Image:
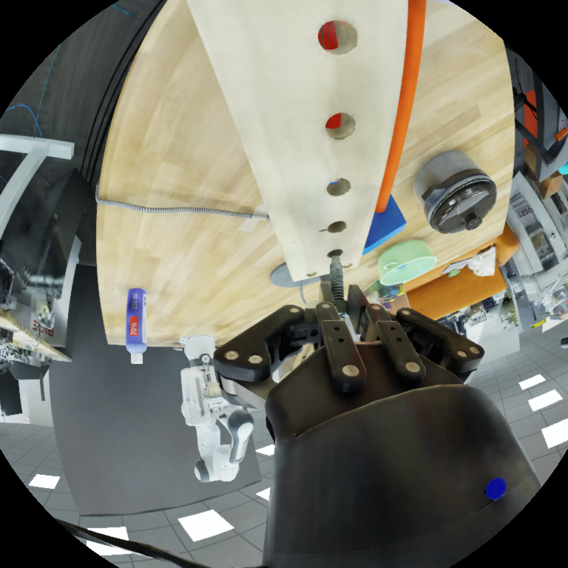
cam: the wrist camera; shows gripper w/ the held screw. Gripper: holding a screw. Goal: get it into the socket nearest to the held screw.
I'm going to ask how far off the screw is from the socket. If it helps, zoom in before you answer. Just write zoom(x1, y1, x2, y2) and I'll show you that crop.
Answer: zoom(290, 210, 390, 310)
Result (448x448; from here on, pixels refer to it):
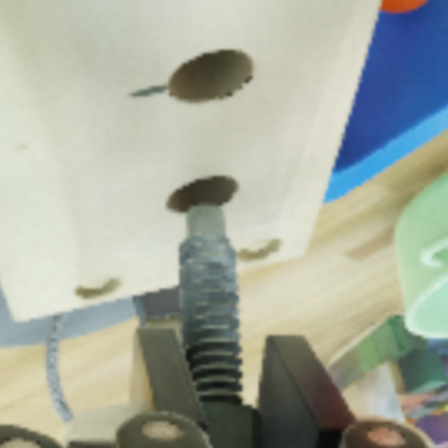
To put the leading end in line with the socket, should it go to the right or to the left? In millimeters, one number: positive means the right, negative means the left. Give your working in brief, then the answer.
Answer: Leading end at (205, 212), socket at (202, 195)
Gap along the axis ≈ 3.6 mm
Pushed straight in, it lands at (200, 196)
Its miss has a component of 2.8 px to the left
Scale that way ≈ 5.17 px/mm
Offset = 2.8 / 5.17 = 0.5 mm
So: +0.5
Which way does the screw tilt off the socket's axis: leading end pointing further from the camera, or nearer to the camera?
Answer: Further
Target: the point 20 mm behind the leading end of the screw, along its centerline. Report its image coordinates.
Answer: (209, 308)
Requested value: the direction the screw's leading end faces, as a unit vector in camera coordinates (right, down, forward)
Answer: [0.06, -0.91, 0.40]
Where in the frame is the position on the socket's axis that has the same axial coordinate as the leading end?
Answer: (207, 211)
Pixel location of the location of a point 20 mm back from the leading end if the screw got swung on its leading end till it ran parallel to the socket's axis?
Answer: (233, 308)
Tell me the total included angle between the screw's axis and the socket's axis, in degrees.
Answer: 14°
